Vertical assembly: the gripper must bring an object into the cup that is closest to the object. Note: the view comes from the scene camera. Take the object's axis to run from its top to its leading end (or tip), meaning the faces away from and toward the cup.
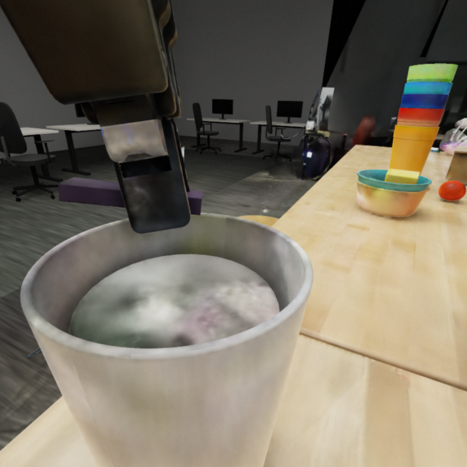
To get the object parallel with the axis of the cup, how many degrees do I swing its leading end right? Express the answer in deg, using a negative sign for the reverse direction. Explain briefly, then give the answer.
Leading end at (135, 204)
10 mm back along its center line: (136, 180)
If it were straight, that would be at (132, 180)
The difference has a component of 3.0 px right
At about 2.63 px/mm, that's 3.0 / 2.63 = 1.1 mm
Its top leans asin(1.1 / 10) = 6° that way, so its leading end points left
So: 6
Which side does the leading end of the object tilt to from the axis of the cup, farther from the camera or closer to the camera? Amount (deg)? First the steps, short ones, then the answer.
If it were straight, the object would be seen about 72° from end-on
It's seen about 75° from end-on
Its top leans 75 - 72 = 3° farther from the camera, so its leading end points closer to the camera
So: Closer, 3 degrees
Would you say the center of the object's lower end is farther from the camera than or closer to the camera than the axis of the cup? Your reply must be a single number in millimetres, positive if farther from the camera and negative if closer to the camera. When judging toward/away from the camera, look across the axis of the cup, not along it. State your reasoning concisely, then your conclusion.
Leading end at (135, 204), cup at (178, 255)
Gap along the axis ≈ 15.1 mm
Pushed straight in, it lands at (139, 237)
Its miss has a component of 21.6 px farther from the camera
Scale that way ≈ 1.08 px/mm
Offset = 21.6 / 1.08 = 20.0 mm
So: 20.0
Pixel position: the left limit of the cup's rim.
(37, 270)
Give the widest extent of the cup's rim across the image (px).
271 px
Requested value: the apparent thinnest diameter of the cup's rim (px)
136 px
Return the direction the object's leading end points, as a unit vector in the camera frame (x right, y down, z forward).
[-0.12, 0.94, 0.33]
